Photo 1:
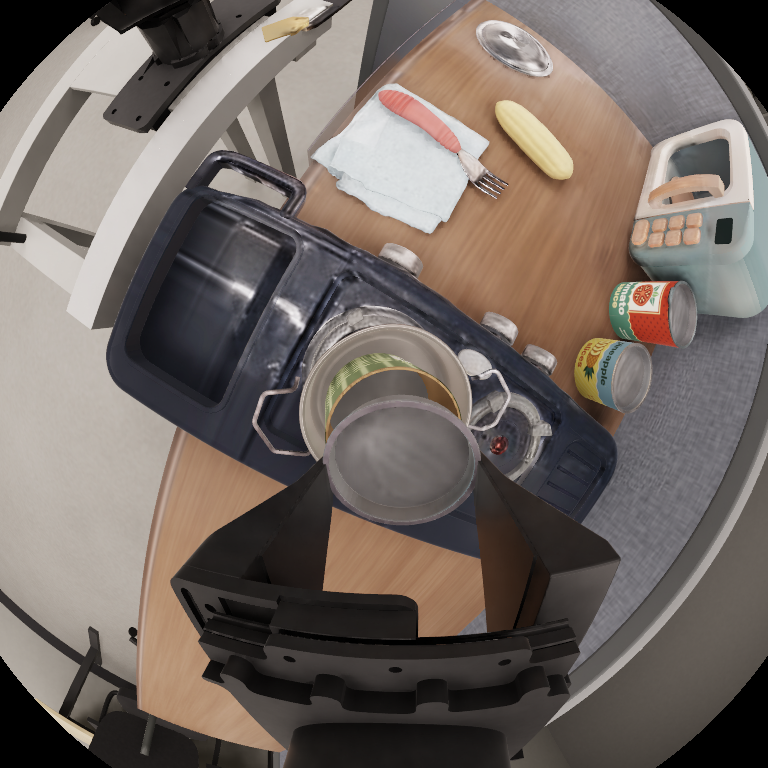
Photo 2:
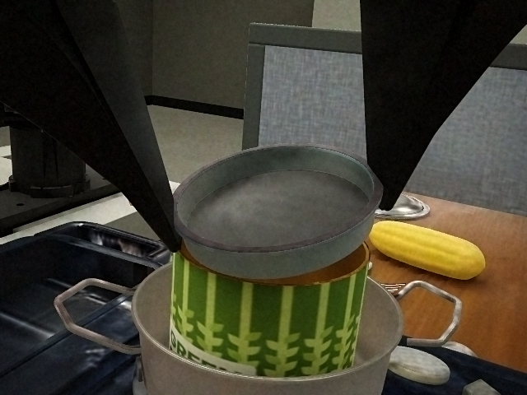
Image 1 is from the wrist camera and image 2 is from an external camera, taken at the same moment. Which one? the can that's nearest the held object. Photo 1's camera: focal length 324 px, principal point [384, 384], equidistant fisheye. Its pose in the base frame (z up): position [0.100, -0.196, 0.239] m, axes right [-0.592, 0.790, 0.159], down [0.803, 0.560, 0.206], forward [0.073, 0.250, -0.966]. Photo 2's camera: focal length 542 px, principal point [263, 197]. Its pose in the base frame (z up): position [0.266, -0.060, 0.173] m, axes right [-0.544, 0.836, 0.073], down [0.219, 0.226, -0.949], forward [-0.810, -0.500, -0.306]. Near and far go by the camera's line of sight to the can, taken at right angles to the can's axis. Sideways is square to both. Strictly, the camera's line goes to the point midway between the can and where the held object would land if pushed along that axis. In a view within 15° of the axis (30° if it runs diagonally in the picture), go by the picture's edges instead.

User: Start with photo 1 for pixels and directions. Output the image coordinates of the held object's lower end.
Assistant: [401, 456]
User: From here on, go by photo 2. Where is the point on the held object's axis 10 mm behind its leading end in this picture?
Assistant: [273, 191]
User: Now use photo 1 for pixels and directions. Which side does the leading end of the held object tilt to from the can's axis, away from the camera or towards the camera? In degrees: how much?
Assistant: Towards, 5 degrees
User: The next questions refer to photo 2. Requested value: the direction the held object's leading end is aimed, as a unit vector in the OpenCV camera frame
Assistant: [0.13, 0.86, 0.50]
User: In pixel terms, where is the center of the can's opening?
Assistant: [272, 240]
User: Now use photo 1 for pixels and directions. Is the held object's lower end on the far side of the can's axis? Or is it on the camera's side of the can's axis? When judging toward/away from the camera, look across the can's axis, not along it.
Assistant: Far side
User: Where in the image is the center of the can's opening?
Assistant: [396, 436]
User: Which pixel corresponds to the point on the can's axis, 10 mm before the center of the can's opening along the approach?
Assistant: [400, 444]
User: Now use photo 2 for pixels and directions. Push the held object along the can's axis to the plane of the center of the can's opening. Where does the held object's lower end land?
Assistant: [275, 247]
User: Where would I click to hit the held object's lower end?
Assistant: [277, 219]
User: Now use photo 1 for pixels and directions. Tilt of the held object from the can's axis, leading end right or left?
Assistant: Right
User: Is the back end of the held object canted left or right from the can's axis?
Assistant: Left
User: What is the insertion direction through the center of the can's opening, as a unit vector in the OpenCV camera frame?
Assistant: [-0.16, -0.21, 0.97]
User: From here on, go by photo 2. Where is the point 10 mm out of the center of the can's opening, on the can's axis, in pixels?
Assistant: [274, 211]
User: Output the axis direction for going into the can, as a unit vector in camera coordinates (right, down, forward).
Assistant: [-0.07, 0.95, 0.31]
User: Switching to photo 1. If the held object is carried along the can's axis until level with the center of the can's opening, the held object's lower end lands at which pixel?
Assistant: [397, 447]
